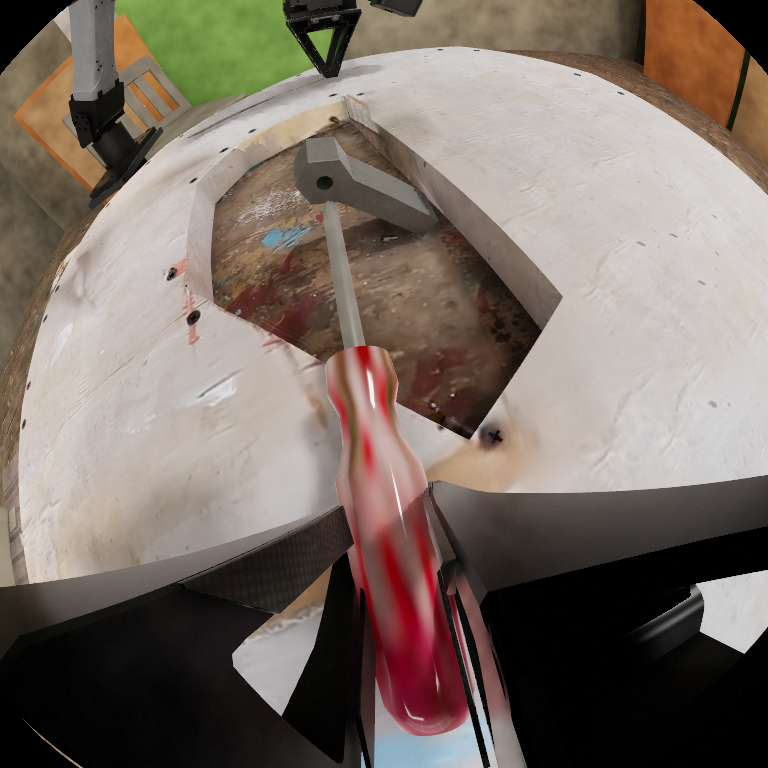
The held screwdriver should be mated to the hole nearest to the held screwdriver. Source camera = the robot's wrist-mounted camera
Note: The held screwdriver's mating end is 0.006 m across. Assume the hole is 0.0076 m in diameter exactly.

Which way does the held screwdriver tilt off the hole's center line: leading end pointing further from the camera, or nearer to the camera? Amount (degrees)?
nearer, 1°
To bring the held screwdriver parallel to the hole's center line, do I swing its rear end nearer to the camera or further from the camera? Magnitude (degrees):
nearer, 1°
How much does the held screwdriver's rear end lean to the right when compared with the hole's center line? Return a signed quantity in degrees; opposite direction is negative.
0
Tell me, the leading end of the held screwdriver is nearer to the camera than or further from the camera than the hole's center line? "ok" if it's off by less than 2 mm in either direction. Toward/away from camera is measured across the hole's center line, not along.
nearer
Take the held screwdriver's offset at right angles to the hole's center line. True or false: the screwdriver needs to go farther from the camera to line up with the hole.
True
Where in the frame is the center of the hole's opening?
[324, 183]
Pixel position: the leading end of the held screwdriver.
[328, 202]
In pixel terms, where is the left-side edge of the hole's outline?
[316, 184]
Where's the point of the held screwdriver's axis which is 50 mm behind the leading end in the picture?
[344, 294]
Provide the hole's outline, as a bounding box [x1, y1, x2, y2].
[316, 176, 333, 189]
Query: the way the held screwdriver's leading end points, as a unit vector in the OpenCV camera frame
[-0.20, -0.89, 0.40]
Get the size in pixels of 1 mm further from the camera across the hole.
1.8
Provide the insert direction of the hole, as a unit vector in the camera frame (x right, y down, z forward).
[-0.20, -0.89, 0.41]
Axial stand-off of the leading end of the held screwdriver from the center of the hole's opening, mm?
20.8 mm
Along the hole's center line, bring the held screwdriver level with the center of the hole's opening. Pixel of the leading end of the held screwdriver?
[324, 178]
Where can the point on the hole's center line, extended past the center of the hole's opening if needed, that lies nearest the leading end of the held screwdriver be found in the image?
[328, 207]
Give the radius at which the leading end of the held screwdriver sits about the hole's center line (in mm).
2.6 mm
